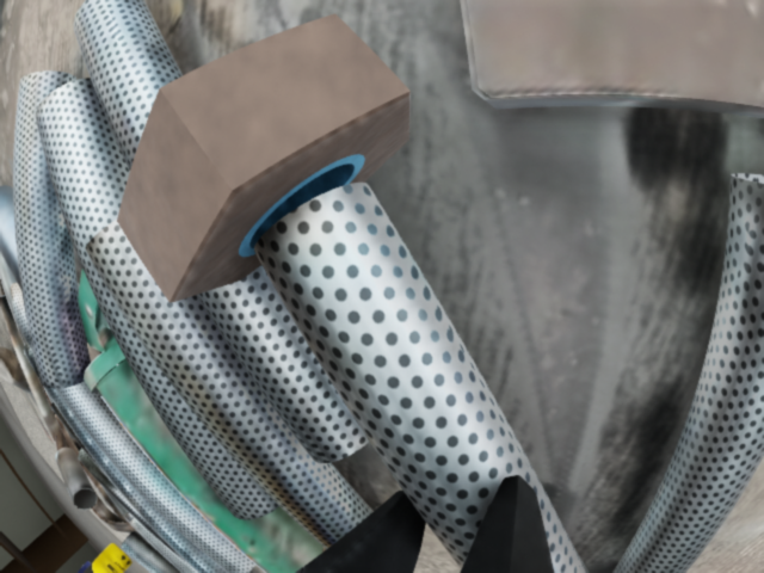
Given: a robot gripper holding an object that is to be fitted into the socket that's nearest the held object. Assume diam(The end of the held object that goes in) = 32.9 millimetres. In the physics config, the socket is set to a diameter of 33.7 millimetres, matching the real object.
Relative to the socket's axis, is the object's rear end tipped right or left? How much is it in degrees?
8° left
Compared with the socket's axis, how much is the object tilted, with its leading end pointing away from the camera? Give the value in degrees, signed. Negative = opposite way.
4
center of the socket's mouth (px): (302, 207)
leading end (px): (312, 219)
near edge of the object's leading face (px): (301, 204)
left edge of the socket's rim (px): (252, 248)
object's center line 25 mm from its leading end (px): (363, 306)
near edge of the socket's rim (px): (292, 194)
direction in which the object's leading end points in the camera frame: [-0.51, -0.86, 0.00]
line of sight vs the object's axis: 76°
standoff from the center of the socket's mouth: 4.6 mm
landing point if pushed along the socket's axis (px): (301, 205)
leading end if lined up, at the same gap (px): (313, 221)
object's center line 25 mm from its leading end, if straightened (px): (374, 298)
